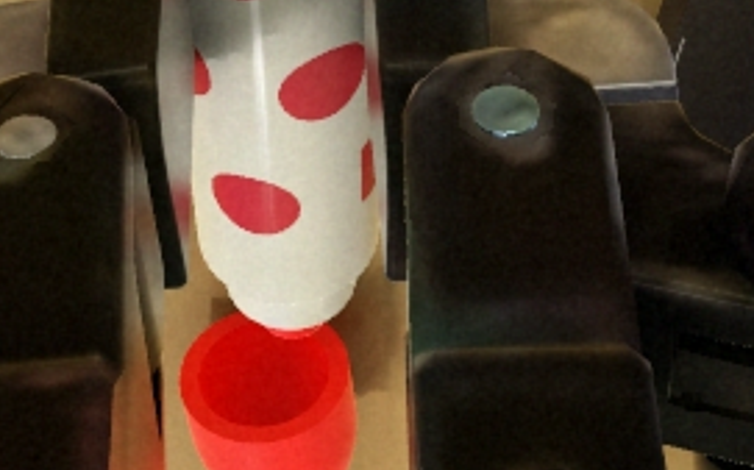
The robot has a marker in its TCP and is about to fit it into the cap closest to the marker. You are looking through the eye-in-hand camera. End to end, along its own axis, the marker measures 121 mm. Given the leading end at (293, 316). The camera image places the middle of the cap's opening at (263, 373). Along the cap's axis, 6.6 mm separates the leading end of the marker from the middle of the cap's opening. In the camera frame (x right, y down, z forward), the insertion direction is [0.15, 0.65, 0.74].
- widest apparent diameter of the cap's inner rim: 133 px
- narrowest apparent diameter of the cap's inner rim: 103 px
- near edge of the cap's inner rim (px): (273, 425)
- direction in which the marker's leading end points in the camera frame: [0.07, 0.56, 0.82]
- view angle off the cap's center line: 38°
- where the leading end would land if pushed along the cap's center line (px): (301, 357)

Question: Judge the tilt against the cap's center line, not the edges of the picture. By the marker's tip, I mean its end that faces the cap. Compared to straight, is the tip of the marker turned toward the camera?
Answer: No

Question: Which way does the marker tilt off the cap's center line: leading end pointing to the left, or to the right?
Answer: left

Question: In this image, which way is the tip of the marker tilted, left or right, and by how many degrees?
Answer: Left, 4 degrees

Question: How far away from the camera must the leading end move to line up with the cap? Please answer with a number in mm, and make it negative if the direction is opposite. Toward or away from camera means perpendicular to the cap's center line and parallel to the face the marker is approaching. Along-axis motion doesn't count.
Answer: -1.0
